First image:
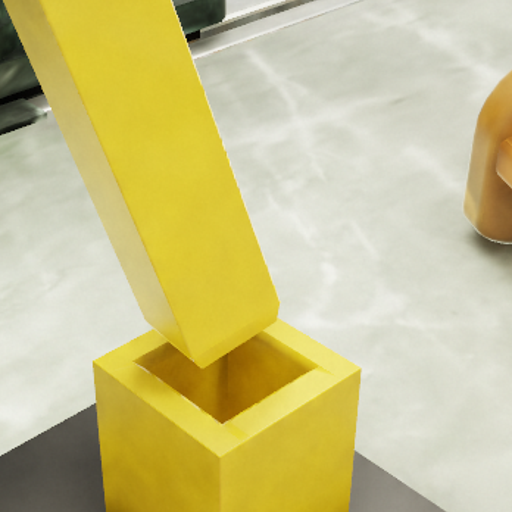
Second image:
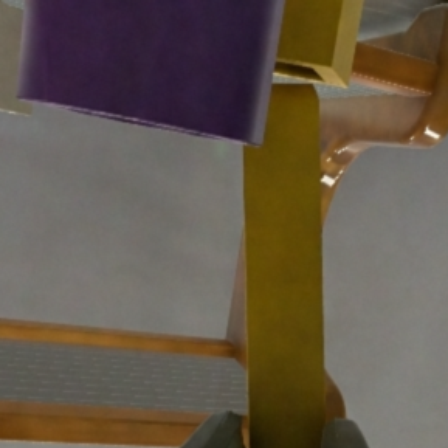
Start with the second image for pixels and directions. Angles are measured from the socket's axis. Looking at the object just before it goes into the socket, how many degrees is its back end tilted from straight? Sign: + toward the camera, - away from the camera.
+15°
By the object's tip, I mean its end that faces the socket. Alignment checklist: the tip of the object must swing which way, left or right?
right
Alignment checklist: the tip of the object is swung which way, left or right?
left
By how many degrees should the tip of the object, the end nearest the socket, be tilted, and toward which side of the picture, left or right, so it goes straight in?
10° to the right
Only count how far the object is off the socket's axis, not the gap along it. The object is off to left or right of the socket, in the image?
Right
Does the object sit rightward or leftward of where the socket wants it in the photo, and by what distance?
Rightward, 2.0 mm
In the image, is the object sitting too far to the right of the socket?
Yes
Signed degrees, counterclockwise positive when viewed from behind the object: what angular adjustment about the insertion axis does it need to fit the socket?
+11
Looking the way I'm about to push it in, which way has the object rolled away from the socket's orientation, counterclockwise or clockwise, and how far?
Clockwise, 11°.
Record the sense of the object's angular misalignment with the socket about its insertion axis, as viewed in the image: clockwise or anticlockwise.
clockwise
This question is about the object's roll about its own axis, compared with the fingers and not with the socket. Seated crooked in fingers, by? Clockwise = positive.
+5°
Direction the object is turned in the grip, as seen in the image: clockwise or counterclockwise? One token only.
clockwise
